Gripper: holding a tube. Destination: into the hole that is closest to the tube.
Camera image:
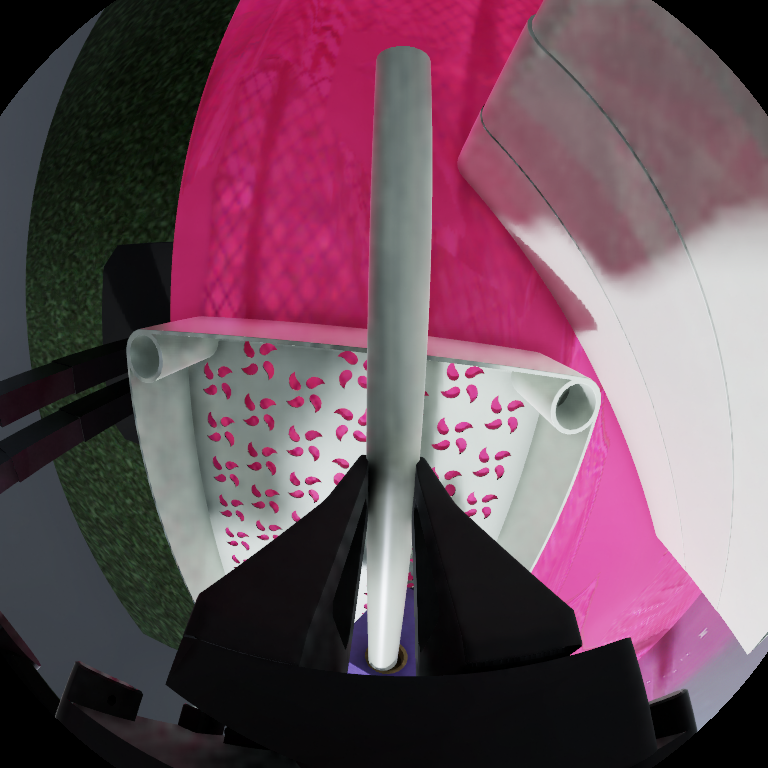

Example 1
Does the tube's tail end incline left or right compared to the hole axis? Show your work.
Leading end at (382, 659)
50 mm back along its center line: (385, 620)
If it were straight, that would be at (392, 621)
The difference has a component of 7.8 px left
At about 1.98 px/mm, that's 7.8 / 1.98 = 3.9 mm
Its tail end leans asin(3.9 / 50) = 4° that way, so its leading end points right
Final answer: Left
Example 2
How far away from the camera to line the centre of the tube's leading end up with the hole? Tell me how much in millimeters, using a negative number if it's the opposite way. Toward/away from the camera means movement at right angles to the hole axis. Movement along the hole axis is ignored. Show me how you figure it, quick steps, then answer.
Leading end at (382, 659), hole at (386, 656)
Gap along the axis ≈ 1.3 mm
Pushed straight in, it lands at (382, 659)
Its miss has a component of 4.3 px towards the camera
Scale that way ≈ 1.32 px/mm
Offset = 4.3 / 1.32 = 3.3 mm
Final answer: 3.3
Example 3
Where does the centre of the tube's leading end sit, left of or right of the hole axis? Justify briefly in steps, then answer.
Leading end at (382, 659), hole at (386, 656)
Gap along the axis ≈ 1.3 mm
Pushed straight in, it lands at (382, 659)
Its miss has a component of 2.6 px left
Scale that way ≈ 1.62 px/mm
Offset = 2.6 / 1.62 = 1.6 mm
Final answer: Left
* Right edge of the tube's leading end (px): (396, 661)
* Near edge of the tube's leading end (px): (379, 670)
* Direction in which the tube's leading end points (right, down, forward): [-0.02, 0.96, 0.28]
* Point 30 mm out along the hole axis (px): (392, 635)
